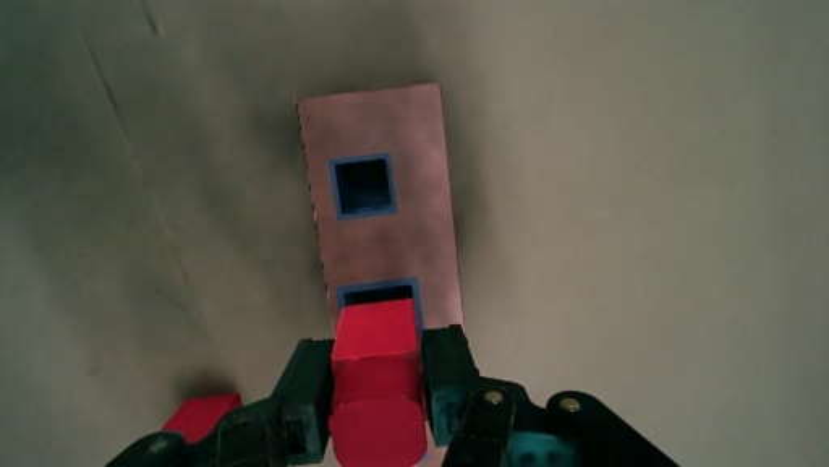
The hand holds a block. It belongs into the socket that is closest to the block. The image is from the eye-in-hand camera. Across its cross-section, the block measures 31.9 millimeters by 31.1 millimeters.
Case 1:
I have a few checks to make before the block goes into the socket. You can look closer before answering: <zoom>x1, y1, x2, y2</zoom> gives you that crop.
<zoom>250, 197, 520, 467</zoom>
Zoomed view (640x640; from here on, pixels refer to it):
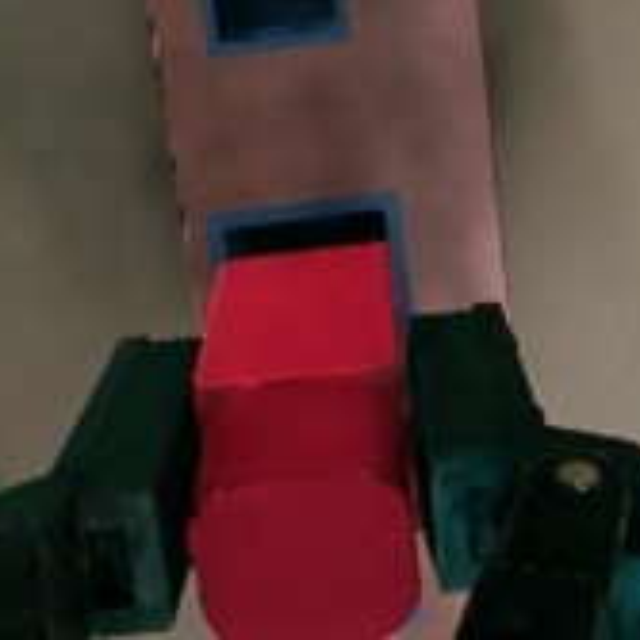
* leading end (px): (315, 325)
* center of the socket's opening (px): (314, 296)
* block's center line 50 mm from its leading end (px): (308, 520)
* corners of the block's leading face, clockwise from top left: (220, 260), (388, 240), (405, 386), (246, 406)
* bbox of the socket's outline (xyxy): [223, 208, 402, 381]
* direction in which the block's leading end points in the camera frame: [-0.05, -0.31, 0.95]
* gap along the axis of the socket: 0.013 m
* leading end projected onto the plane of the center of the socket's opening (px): (318, 298)
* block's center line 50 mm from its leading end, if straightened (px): (302, 479)
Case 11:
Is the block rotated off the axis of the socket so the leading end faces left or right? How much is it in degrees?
left, 2°
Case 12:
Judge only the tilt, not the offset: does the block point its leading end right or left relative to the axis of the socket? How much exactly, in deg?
left, 2°
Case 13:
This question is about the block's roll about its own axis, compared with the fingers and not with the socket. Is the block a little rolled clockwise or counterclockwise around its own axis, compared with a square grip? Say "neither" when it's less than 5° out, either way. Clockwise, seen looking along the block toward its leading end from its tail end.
neither
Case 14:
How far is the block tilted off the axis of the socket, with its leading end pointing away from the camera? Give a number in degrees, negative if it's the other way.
-7
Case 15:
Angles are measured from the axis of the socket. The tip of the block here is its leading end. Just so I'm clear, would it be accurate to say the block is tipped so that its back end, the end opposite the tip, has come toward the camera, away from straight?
No
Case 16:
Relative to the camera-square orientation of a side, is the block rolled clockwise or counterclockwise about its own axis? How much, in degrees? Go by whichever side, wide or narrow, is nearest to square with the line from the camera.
counterclockwise, 9°
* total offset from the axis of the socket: 0.001 m
